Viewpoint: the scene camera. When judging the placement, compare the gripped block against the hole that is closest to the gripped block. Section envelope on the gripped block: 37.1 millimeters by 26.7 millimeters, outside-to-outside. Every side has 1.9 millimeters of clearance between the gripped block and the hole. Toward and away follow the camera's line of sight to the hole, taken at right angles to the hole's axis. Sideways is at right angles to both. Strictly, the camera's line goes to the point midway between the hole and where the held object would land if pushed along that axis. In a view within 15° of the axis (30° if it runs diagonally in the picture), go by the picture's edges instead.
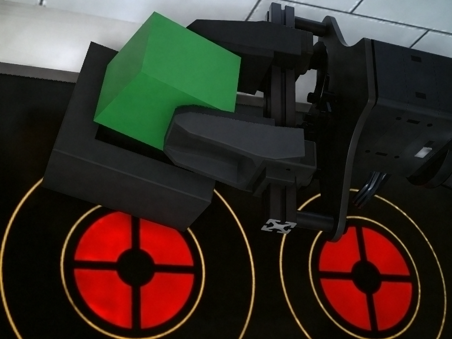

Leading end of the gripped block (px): x=143, y=111
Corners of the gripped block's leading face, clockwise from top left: x=107, y=64, x=188, y=103, x=178, y=157, x=93, y=120
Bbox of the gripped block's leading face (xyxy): [93, 64, 188, 157]
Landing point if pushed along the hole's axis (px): x=140, y=117
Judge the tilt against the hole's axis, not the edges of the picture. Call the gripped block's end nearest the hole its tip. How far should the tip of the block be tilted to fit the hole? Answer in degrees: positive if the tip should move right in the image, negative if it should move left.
+12°
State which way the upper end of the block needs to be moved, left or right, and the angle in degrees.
Left, 12 degrees
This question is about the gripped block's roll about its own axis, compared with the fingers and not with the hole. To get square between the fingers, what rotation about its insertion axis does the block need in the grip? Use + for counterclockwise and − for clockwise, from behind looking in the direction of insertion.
4°
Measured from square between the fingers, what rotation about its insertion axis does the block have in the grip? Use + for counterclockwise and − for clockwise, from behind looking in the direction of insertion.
-4°
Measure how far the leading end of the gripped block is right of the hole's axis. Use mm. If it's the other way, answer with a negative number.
-6
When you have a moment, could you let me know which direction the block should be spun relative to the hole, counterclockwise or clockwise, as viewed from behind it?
Clockwise
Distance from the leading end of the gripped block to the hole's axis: 6 mm
